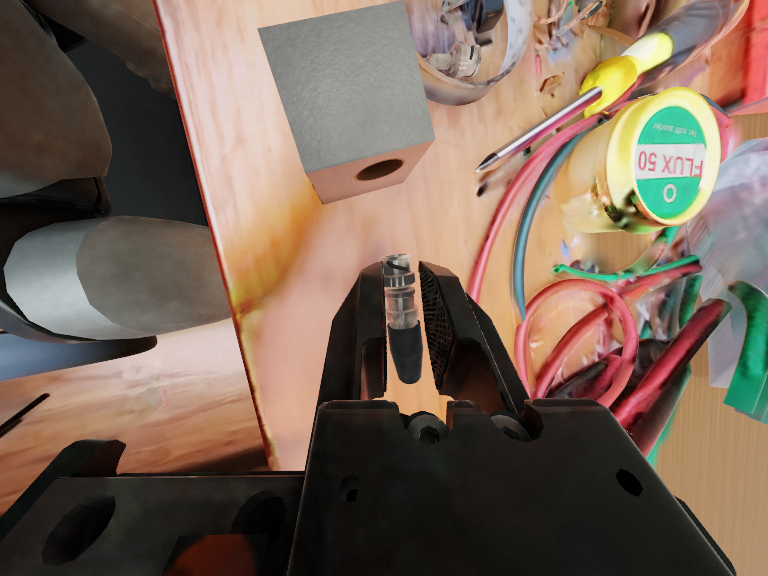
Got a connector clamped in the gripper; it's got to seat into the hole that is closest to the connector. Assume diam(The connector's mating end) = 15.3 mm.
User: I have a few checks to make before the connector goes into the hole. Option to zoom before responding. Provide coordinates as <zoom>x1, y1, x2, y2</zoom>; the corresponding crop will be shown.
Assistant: <zoom>210, 150, 530, 470</zoom>
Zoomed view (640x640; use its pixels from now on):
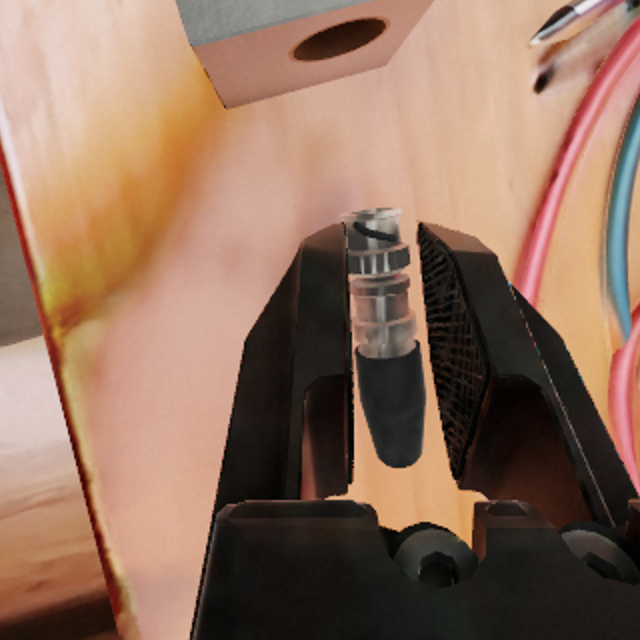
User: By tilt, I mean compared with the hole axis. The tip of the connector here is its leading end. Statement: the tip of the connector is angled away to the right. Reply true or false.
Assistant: true
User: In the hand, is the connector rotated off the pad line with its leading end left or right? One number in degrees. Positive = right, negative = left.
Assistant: -7.8
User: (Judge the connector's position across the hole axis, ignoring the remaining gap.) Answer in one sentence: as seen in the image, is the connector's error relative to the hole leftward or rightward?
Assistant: Its error is leftward.
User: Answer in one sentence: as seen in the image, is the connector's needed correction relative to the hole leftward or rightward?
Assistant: Its needed correction is rightward.
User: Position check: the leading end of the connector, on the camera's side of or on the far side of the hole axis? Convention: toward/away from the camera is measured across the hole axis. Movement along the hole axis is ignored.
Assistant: camera's side
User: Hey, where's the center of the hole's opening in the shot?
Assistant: (339, 41)
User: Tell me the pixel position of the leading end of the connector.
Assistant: (370, 211)
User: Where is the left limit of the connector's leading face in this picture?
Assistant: (340, 214)
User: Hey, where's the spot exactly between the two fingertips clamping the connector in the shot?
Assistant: (375, 231)
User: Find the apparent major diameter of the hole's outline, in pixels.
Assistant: 98 px
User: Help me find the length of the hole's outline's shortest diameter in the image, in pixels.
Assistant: 29 px
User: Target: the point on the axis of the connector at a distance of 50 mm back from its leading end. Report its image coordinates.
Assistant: (396, 422)
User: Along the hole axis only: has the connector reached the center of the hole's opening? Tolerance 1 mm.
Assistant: no
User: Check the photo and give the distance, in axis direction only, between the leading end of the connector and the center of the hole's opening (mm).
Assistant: 35.1 mm
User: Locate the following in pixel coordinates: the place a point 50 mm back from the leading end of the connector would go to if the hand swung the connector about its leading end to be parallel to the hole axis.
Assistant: (429, 418)
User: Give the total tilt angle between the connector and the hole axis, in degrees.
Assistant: 9.0 degrees
